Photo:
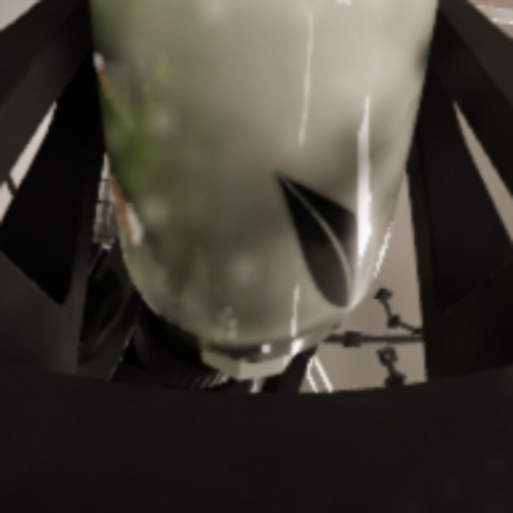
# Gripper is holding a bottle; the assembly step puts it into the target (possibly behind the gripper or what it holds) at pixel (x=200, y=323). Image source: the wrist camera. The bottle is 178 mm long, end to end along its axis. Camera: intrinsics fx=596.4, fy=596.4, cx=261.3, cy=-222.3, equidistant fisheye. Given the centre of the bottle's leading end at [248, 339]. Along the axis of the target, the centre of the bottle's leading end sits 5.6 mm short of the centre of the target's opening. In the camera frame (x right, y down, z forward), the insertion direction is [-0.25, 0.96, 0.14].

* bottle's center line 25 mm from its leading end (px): [250, 293]
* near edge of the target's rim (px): [177, 360]
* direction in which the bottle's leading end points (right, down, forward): [-0.03, 0.99, 0.13]
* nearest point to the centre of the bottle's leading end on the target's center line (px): [204, 314]
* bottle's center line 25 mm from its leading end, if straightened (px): [274, 295]

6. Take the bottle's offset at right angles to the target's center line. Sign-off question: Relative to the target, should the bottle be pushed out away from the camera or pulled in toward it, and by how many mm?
Out away from the camera, 1.8 mm

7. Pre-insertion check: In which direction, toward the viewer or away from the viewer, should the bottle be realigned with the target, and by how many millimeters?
Away from the viewer, 1.8 mm

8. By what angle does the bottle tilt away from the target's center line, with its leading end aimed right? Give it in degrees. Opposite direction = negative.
12
